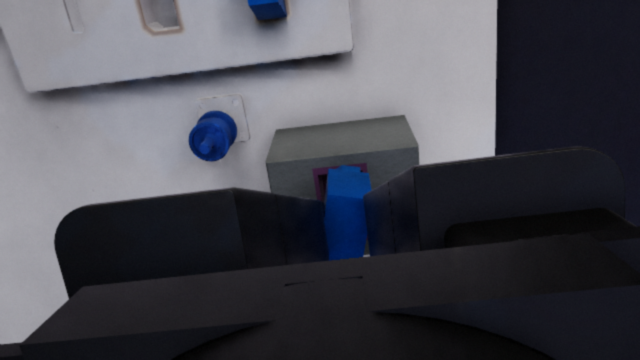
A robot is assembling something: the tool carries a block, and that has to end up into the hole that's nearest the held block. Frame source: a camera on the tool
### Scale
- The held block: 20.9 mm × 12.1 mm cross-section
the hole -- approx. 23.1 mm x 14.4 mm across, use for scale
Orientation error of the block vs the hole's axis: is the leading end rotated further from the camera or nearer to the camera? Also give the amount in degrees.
nearer, 1°
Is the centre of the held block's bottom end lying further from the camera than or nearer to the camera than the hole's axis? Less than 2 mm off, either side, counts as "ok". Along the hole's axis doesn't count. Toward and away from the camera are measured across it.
nearer
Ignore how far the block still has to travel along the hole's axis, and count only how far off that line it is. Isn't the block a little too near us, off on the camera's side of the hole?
Yes
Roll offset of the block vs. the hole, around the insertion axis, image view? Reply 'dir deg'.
cw 14
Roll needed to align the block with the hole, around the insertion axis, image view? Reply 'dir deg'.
ccw 14
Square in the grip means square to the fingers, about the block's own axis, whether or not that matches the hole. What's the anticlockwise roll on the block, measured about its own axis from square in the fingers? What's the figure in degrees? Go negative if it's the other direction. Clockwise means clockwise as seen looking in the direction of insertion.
-15
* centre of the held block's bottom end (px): (343, 189)
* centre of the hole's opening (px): (344, 205)
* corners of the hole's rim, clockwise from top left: (317, 175), (362, 170), (369, 233), (326, 237)
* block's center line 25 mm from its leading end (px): (345, 229)
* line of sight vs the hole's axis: 27°
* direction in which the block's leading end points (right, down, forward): [0.03, -0.41, 0.91]
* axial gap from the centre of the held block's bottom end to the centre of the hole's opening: 2.9 mm
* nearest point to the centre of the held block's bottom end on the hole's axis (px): (344, 209)
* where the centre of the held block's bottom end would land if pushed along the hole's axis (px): (343, 185)
